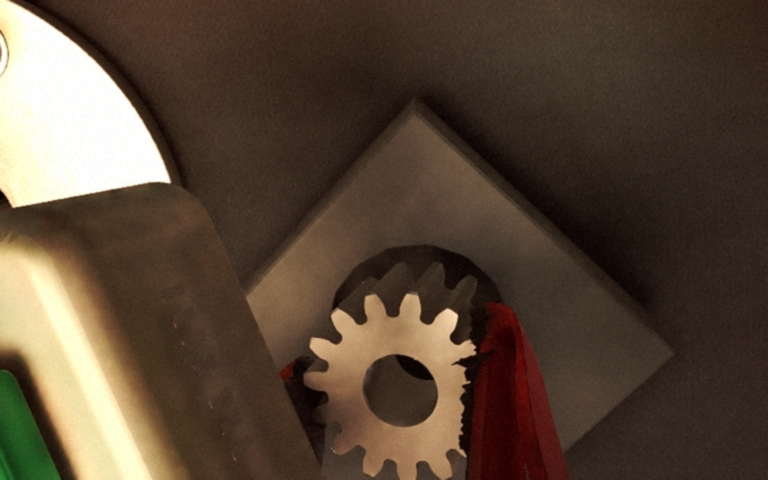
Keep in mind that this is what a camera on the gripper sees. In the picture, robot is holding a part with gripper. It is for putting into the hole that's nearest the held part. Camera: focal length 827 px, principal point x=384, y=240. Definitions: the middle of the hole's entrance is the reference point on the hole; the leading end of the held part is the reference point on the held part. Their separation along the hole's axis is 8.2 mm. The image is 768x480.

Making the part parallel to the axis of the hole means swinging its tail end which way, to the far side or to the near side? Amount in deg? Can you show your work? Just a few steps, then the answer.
Leading end at x=425, y=348
20 mm back along its center line: x=405, y=381
If it were straight, that would be at x=426, y=387
The difference has a component of 4.8 px to the near side
At about 4.36 px/mm, that's 4.8 / 4.36 = 1.1 mm
Its tail end leans asin(1.1 / 20) = 3° that way, so its leading end points to the far side
So: 3 degrees to the far side

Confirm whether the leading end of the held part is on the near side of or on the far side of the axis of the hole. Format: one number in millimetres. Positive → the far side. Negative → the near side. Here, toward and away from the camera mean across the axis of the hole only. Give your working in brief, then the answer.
Leading end at x=425, y=348, hole at x=417, y=331
Gap along the axis ≈ 8.2 mm
Pushed straight in, it lands at x=425, y=335
Its miss has a component of 3.9 px to the far side
Scale that way ≈ 3.84 px/mm
Offset = 3.9 / 3.84 = 1.0 mm
So: +1.0

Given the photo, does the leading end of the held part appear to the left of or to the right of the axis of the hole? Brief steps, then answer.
Leading end at x=425, y=348, hole at x=417, y=331
Gap along the axis ≈ 8.2 mm
Pushed straight in, it lands at x=425, y=335
Its miss has a component of 8.1 px right
Scale that way ≈ 4.13 px/mm
Offset = 8.1 / 4.13 = 2.0 mm
So: Right

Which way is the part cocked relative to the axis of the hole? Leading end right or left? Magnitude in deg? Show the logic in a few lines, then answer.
Leading end at x=425, y=348
20 mm back along its center line: x=405, y=381
If it were straight, that would be at x=426, y=387
The difference has a component of 20.4 px left
At about 4.77 px/mm, that's 20.4 / 4.77 = 4.3 mm
Its tail end leans asin(4.3 / 20) = 12° that way, so its leading end points right
So: 12 degrees right
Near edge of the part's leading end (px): x=426, y=260
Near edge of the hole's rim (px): x=417, y=243
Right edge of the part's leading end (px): x=517, y=356
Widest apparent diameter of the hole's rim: 181 px
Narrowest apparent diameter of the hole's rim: 167 px
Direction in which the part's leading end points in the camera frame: [0.26, -0.21, 0.94]
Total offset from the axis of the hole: 2.2 mm
